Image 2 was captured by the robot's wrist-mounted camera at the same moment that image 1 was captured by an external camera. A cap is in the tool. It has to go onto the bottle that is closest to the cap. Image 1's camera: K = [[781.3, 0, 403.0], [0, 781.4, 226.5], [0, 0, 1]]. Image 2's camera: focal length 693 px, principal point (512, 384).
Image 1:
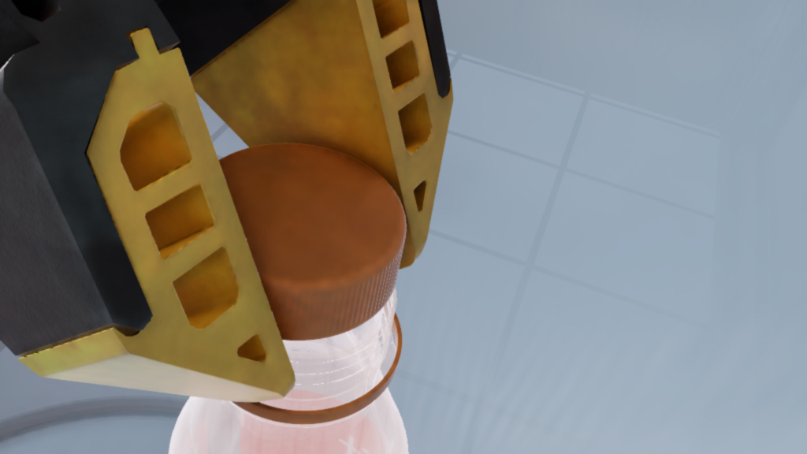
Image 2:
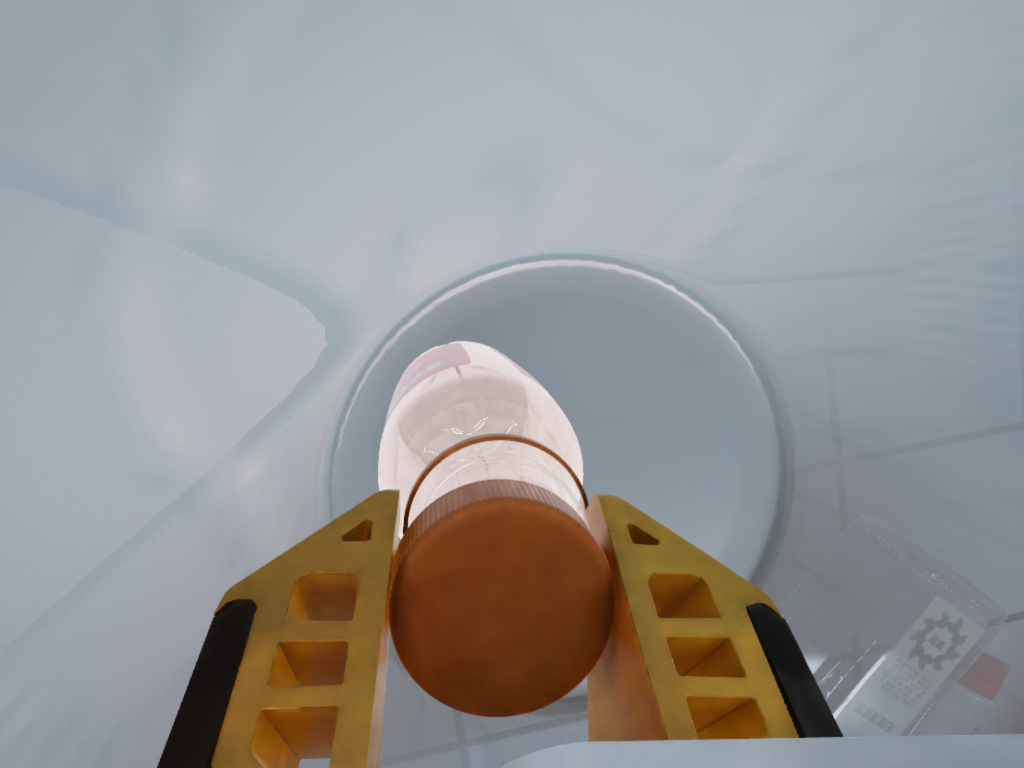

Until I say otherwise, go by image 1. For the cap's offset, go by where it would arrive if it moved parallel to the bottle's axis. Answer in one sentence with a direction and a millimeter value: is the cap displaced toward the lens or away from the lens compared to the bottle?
It is displaced 4.2 mm away from the lens.
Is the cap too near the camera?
No
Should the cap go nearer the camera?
Yes
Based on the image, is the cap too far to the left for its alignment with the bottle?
Yes
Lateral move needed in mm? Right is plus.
3.2 mm
